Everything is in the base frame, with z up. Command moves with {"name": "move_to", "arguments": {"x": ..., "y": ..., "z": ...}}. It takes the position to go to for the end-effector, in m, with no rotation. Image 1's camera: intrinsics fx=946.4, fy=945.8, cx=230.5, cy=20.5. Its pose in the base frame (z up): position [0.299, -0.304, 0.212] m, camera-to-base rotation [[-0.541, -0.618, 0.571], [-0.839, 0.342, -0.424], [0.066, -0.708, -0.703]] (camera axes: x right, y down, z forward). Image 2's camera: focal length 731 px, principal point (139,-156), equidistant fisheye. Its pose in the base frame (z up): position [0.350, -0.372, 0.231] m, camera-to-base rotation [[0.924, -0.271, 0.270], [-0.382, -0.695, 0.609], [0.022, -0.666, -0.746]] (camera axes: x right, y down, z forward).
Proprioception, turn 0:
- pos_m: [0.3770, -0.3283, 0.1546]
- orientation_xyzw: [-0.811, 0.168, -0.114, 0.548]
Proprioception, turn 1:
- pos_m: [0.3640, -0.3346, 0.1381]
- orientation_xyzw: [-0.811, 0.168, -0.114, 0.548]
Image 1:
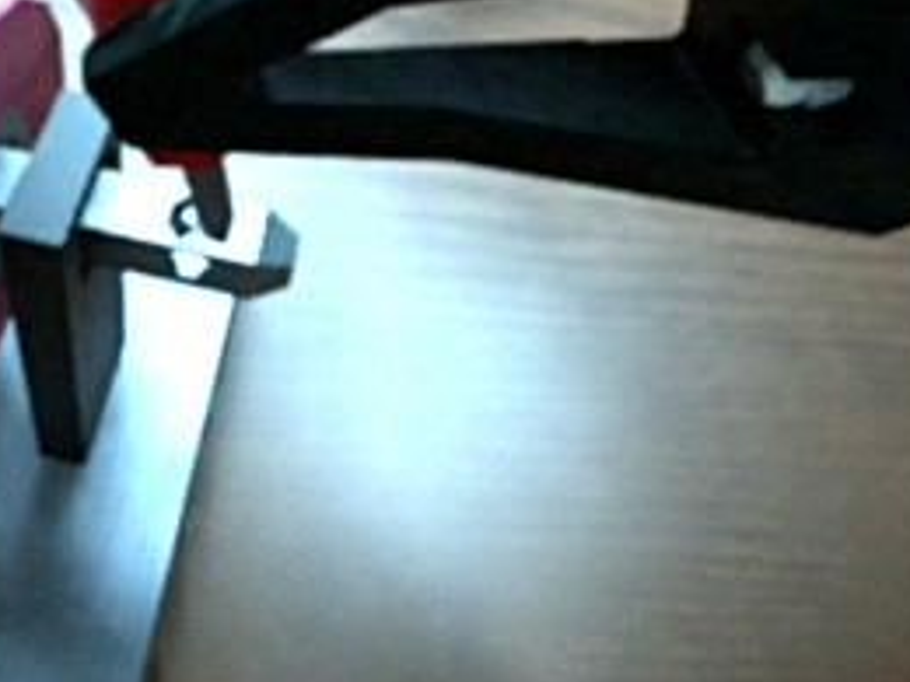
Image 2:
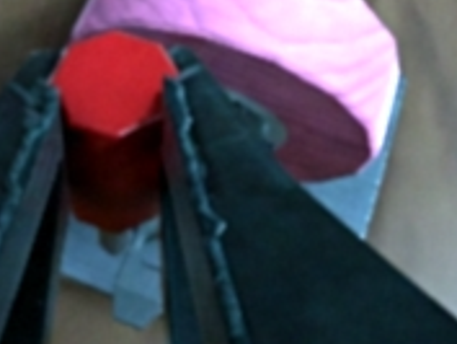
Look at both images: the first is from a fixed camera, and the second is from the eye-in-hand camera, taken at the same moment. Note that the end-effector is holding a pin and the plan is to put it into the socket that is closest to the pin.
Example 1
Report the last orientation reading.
[-0.811, 0.168, -0.114, 0.548]
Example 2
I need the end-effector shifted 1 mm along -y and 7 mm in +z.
{"name": "move_to", "arguments": {"x": 0.3640, "y": -0.3356, "z": 0.1451}}
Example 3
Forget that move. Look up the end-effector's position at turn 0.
[0.3770, -0.3283, 0.1546]
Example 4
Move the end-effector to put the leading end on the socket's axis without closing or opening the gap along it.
{"name": "move_to", "arguments": {"x": 0.3727, "y": -0.3362, "z": 0.1381}}
